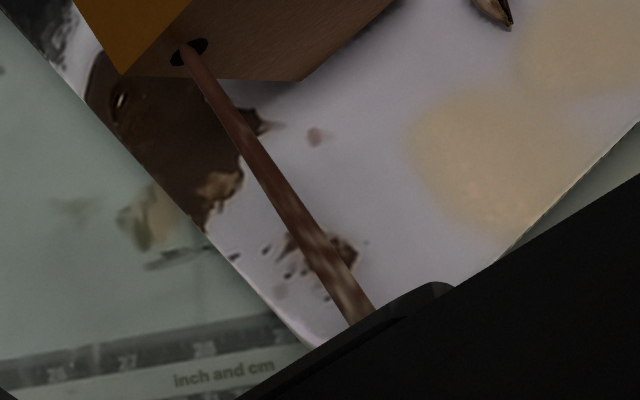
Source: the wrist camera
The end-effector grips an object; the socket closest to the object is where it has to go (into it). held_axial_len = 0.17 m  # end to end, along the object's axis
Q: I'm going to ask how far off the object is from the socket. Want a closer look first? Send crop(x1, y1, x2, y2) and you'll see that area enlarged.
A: crop(130, 0, 360, 230)
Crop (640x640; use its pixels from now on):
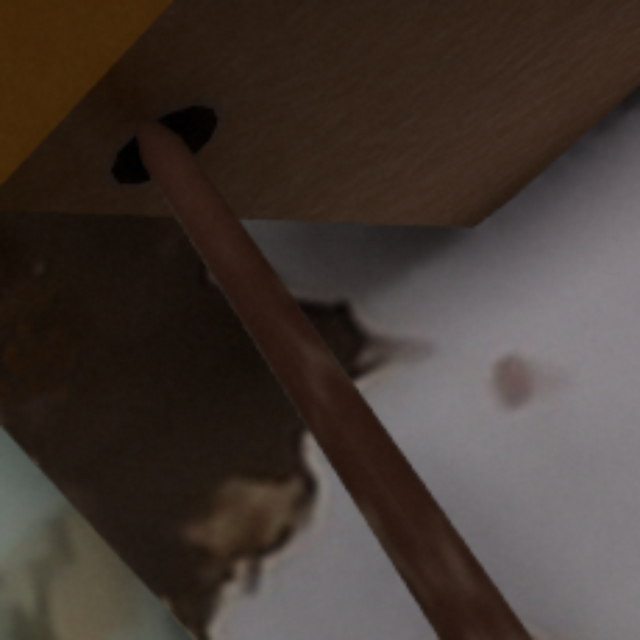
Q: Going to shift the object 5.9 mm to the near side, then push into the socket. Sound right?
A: Not yet. That move goes the wrong way. Tilt the object's back end 4° to the near side, pivoting on its leading end. Move the object 5.9 mm to the far side. Then push it straight in.
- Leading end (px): [145, 126]
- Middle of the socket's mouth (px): [165, 145]
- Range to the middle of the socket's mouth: 14.0 cm
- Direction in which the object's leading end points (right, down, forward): [-0.55, -0.83, 0.07]
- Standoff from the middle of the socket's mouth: 0.8 mm
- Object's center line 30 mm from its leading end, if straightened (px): [389, 494]
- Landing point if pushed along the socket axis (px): [139, 117]
